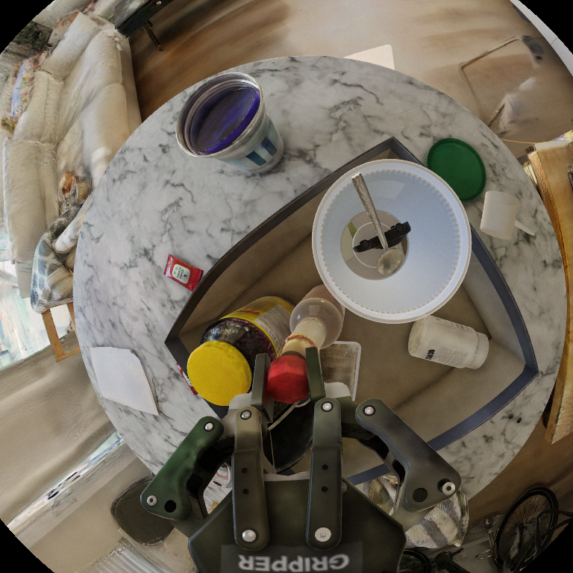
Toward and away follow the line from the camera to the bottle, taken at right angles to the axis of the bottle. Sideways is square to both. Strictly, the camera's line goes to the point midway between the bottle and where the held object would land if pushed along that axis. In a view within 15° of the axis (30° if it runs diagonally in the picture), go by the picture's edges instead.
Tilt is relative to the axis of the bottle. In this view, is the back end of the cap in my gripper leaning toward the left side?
No
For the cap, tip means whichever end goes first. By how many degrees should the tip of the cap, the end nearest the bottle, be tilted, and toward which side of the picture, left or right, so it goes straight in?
18° to the right
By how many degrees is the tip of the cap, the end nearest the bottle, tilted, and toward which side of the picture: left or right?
18° to the left
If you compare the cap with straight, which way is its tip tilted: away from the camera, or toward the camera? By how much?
Toward the camera, 7 degrees
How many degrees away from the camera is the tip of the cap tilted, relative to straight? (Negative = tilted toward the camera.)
-7°
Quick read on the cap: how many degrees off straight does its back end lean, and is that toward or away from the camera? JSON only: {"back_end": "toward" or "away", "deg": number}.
{"back_end": "away", "deg": 7}
